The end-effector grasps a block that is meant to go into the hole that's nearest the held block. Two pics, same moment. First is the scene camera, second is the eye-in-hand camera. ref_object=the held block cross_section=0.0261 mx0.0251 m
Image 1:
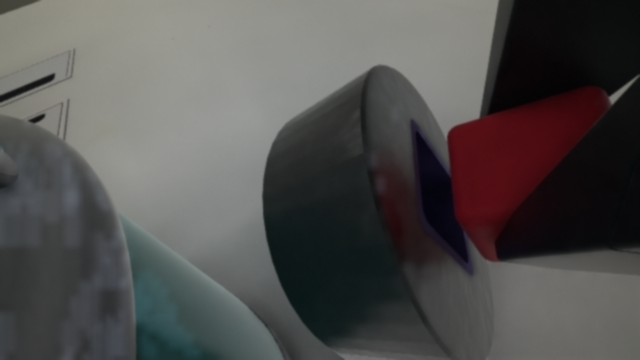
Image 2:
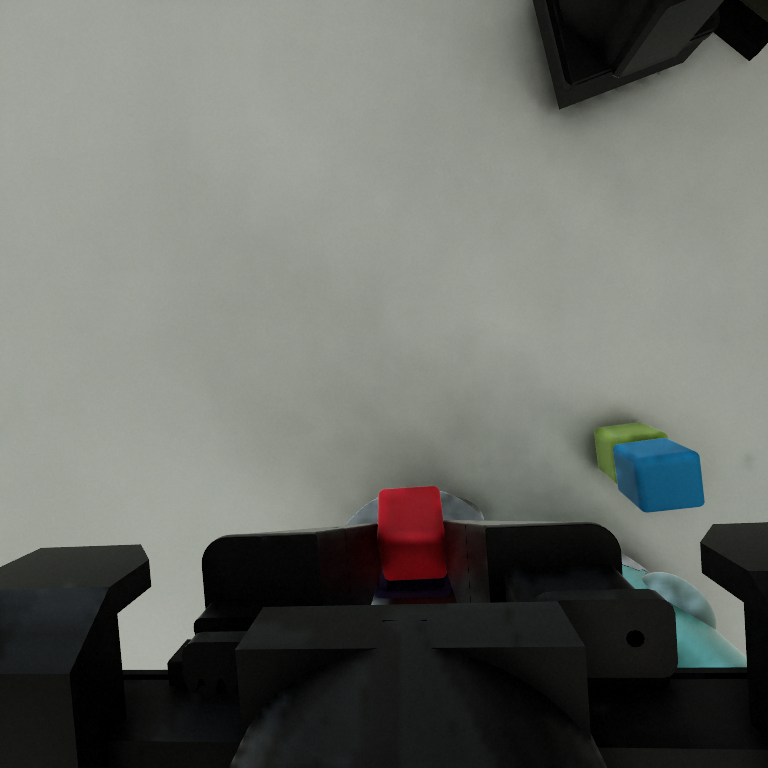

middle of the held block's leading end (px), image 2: [414, 551]
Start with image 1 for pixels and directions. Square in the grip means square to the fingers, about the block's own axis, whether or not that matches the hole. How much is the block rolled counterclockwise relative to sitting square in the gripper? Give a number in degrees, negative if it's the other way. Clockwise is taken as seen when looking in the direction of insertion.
1.2
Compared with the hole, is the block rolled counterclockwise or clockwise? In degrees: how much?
counterclockwise, 3.0°
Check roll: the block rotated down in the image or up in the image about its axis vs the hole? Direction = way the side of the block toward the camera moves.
down
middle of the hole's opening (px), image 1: [442, 196]
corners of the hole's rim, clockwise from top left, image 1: [414, 126], [454, 182], [470, 266], [423, 218]
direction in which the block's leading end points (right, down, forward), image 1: [-0.78, 0.21, 0.59]
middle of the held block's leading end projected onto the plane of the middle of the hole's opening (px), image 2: [415, 558]
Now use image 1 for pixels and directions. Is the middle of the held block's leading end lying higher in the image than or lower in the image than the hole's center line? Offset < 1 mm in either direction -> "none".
lower
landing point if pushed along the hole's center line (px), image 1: [442, 201]
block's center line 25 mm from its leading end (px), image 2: [409, 513]
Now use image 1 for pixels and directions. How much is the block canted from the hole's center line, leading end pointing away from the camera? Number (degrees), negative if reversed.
-1.0
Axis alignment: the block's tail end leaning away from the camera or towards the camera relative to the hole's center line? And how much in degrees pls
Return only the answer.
away, 1.0°
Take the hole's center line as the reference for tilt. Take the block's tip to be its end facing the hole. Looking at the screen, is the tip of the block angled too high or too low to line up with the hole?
Too high
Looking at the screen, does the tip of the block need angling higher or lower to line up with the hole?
Lower
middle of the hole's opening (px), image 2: [411, 557]
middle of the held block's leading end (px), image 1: [463, 196]
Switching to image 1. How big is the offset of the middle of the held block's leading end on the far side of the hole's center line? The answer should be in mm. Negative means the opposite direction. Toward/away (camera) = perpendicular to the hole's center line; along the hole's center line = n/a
-1.4
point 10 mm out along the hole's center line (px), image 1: [486, 185]
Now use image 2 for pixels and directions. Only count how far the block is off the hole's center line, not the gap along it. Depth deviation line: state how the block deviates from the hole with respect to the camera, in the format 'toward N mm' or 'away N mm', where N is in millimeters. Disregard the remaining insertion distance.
toward 0.9 mm
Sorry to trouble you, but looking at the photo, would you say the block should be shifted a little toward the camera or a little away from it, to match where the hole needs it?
away
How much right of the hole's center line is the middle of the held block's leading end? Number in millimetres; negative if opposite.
1.7
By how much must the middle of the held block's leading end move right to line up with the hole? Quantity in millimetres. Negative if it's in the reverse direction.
-1.7
